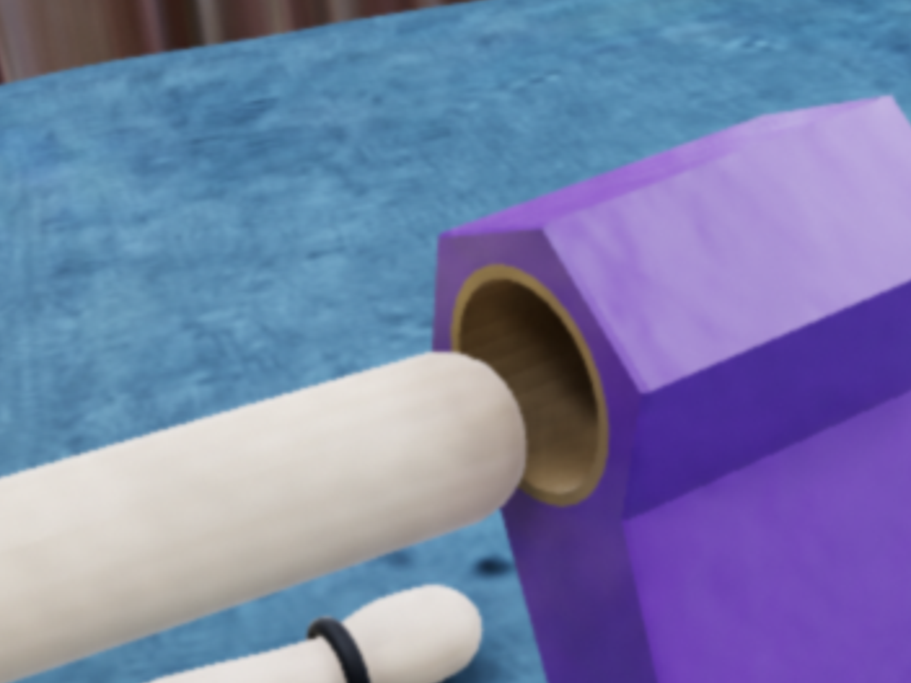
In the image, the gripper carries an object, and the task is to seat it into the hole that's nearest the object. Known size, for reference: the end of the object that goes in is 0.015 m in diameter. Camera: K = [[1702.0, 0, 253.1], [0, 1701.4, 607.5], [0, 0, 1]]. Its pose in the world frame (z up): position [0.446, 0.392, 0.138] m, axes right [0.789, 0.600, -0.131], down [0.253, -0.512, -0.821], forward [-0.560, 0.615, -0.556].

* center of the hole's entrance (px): [525, 387]
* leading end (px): [497, 424]
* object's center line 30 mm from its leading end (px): [189, 520]
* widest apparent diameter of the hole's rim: 225 px
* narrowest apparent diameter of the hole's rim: 121 px
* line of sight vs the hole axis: 58 degrees
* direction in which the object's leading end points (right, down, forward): [0.87, -0.30, 0.40]
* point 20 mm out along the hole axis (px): [326, 470]
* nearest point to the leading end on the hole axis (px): [509, 394]

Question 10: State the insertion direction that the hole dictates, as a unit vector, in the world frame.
[0.38, 0.92, 0.00]

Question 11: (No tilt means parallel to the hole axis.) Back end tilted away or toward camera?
toward

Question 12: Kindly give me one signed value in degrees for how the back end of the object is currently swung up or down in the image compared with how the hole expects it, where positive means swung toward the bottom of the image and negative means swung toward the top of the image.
-5°

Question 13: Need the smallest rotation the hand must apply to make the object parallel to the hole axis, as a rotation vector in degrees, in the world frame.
[5, -2, 0]

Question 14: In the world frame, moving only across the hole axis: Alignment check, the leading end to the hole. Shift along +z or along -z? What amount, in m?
+z, 0.004 m

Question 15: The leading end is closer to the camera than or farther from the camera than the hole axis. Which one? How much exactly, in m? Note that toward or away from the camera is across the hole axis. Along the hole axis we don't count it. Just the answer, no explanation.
farther, 0.004 m

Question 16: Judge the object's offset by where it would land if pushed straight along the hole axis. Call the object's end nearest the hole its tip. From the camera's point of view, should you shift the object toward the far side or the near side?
The near side
